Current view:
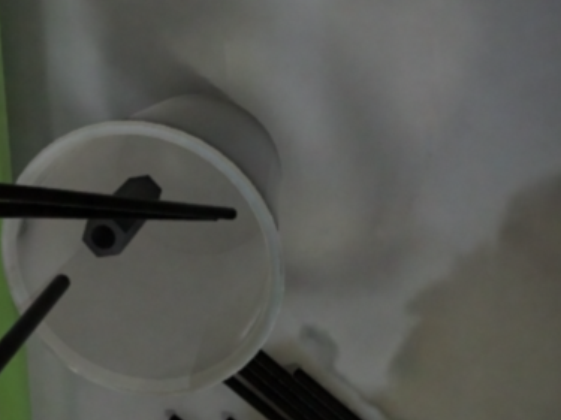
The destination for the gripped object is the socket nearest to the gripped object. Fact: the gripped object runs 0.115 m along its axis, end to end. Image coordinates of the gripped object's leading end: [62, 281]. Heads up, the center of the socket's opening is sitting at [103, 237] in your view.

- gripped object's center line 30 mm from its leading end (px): [21, 330]
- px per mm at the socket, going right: 3.3
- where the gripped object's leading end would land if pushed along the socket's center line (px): [103, 236]
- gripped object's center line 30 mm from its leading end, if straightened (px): [14, 334]
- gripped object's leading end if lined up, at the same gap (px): [62, 282]
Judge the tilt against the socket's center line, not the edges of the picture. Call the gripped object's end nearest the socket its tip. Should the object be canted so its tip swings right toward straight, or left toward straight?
Right
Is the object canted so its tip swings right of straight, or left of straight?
Left
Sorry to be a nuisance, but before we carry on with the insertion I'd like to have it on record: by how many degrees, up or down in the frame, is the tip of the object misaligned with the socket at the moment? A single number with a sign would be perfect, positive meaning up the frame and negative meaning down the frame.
-2°
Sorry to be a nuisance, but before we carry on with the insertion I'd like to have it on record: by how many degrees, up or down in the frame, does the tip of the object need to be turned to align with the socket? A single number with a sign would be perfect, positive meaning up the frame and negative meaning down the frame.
+2°
